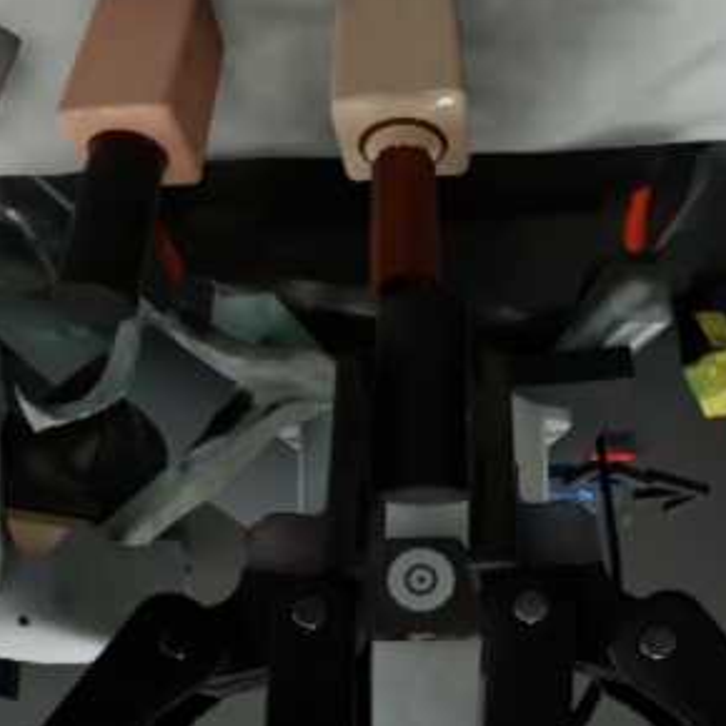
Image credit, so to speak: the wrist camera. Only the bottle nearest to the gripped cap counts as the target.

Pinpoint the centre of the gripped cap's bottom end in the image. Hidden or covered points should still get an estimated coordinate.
(423, 309)
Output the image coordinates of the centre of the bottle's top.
(405, 289)
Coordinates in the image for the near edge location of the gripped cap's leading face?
(423, 288)
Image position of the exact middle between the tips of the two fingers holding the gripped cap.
(424, 379)
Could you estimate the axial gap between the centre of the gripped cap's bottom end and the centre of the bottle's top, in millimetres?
2.5 mm
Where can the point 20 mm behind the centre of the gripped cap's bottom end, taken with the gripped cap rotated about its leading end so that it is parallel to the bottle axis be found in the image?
(426, 413)
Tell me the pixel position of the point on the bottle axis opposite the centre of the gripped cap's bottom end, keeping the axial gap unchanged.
(406, 301)
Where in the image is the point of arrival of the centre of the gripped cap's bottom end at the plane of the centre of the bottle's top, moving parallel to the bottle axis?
(423, 296)
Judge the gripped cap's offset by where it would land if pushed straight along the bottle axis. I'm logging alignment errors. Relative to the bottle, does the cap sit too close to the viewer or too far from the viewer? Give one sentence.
It sits too far from the viewer.
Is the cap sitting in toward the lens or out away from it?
out
